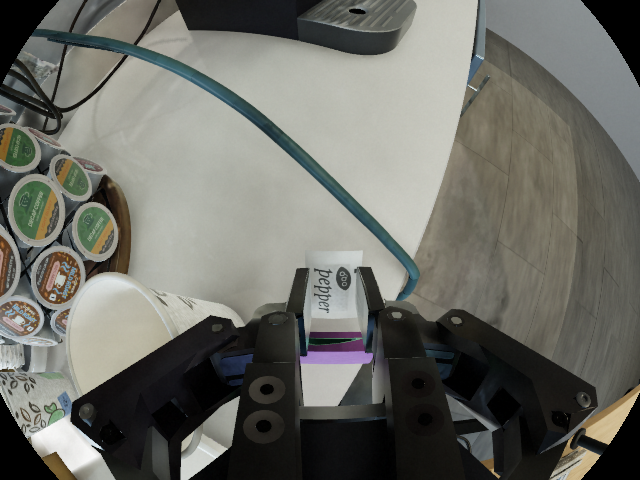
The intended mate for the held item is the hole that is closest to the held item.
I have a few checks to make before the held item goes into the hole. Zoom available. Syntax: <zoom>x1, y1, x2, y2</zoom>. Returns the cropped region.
<zoom>270, 220, 410, 360</zoom>
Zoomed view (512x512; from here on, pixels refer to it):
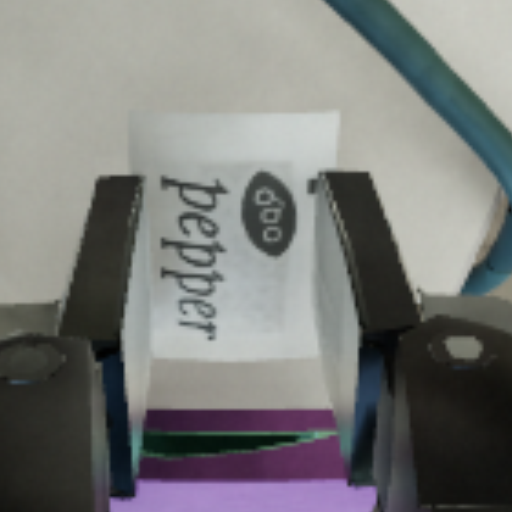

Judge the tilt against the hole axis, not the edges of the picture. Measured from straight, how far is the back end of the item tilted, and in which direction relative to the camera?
27°, away from the camera

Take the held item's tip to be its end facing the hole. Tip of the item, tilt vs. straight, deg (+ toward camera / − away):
27°

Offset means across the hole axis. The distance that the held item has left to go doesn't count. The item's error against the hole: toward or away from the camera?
Away

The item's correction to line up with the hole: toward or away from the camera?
Toward

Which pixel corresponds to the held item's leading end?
(228, 358)

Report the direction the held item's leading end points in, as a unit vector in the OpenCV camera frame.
[0.00, 0.95, 0.32]

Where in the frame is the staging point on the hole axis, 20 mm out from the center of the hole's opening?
(222, 388)

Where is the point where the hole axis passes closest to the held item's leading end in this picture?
(220, 435)

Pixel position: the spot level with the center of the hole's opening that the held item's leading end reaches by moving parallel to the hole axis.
(227, 370)

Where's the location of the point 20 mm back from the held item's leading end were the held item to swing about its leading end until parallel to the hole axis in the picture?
(231, 288)
